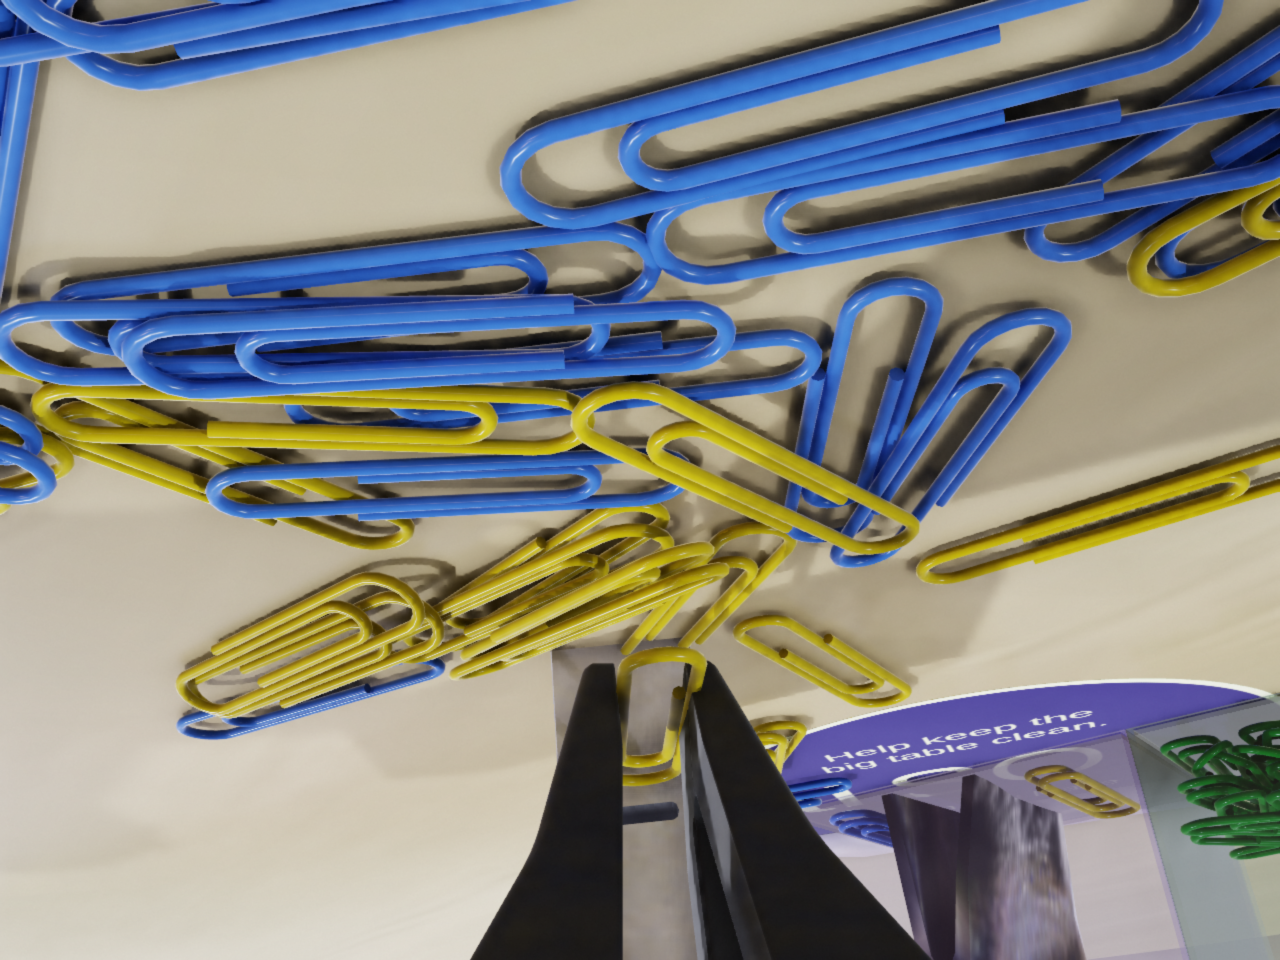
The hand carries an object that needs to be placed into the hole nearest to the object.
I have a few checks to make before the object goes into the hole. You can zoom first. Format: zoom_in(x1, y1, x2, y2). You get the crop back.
zoom_in(530, 700, 710, 880)
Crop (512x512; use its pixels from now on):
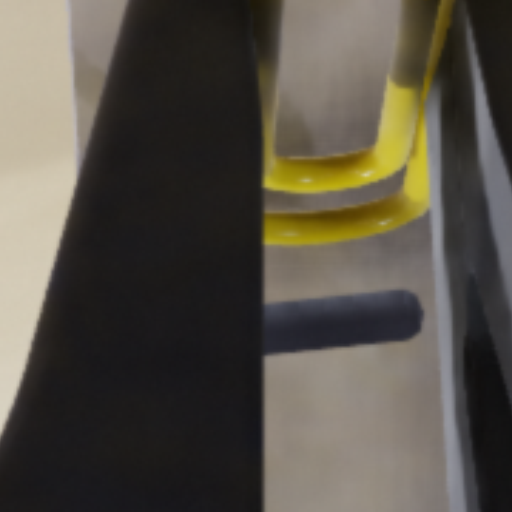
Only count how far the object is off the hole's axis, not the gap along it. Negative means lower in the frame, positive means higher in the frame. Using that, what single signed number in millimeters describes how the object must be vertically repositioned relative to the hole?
-4 mm
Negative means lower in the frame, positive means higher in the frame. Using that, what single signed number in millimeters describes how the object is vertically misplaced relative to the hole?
+4 mm
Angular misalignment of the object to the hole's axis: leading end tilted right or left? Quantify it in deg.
Left, 5°
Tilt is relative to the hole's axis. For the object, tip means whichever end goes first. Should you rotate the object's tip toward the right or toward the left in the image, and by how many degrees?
Toward the right, 5°
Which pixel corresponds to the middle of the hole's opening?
(301, 325)
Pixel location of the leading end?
(315, 231)
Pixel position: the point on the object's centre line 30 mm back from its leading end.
(338, 41)
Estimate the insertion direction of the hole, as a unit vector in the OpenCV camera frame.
[0.05, 0.48, 0.88]
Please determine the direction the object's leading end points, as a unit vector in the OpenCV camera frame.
[-0.03, 0.48, 0.88]
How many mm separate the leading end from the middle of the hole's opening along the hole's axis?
Hard to tell from nearly end-on: about 0 to 7 mm. A look from the side would settle it.
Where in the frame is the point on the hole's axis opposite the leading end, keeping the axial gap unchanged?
(299, 319)
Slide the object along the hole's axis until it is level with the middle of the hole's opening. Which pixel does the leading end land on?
(316, 237)
